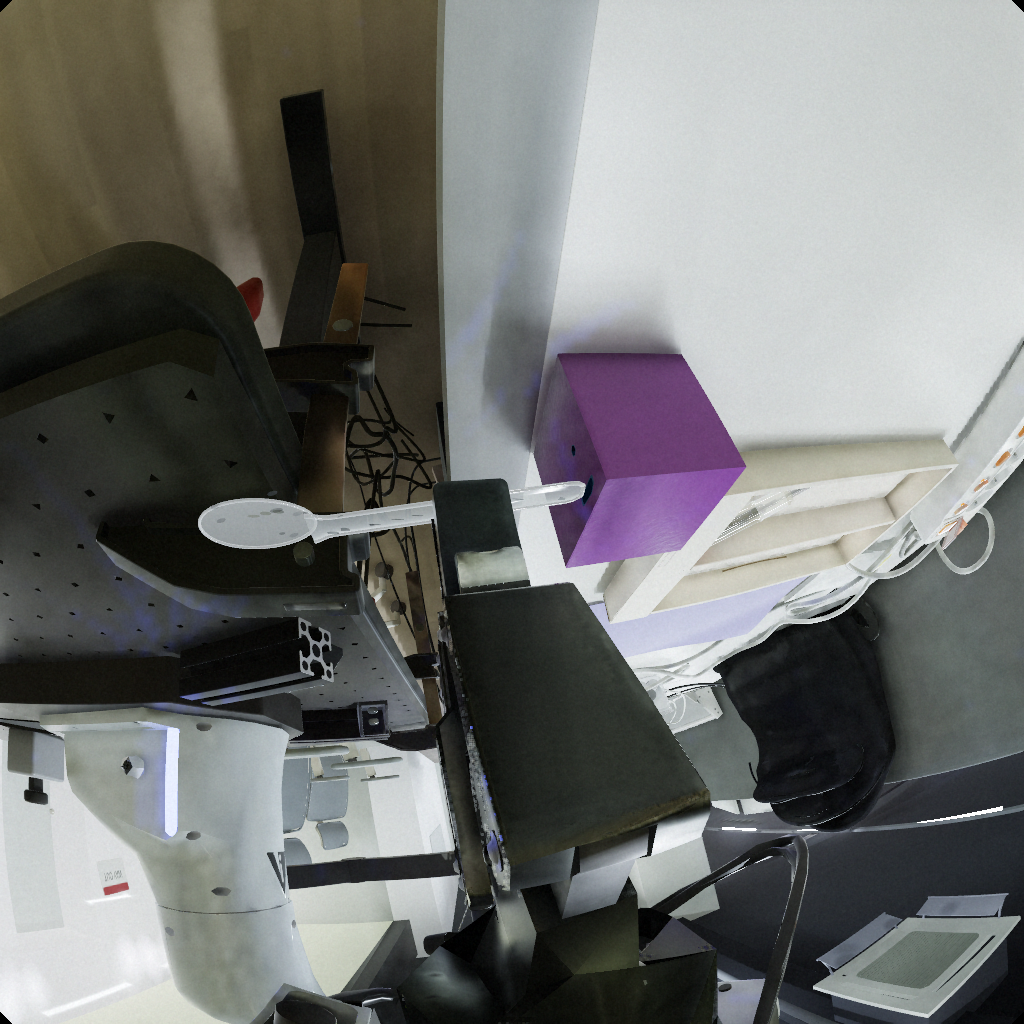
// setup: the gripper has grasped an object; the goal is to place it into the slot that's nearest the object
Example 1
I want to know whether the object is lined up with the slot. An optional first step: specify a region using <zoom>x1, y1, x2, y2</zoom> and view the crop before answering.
<zoom>490, 440, 610, 560</zoom>
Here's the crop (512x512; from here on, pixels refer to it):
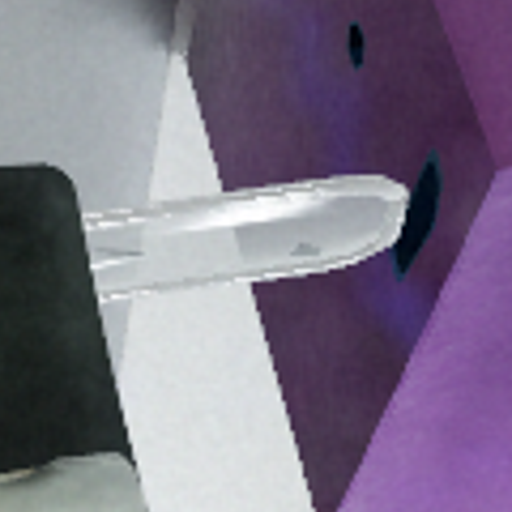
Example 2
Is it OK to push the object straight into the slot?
Not yet. Shift the object 3.6 mm away from the viewer. Then slide it straight in.
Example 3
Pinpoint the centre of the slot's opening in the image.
(417, 223)
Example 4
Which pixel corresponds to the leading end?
(399, 220)
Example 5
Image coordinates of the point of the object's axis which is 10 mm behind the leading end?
(271, 235)
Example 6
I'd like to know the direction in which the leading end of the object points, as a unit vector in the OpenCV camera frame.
[0.97, -0.12, 0.22]
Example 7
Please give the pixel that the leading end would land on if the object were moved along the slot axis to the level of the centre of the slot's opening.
(434, 217)
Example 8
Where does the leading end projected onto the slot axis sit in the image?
(383, 226)
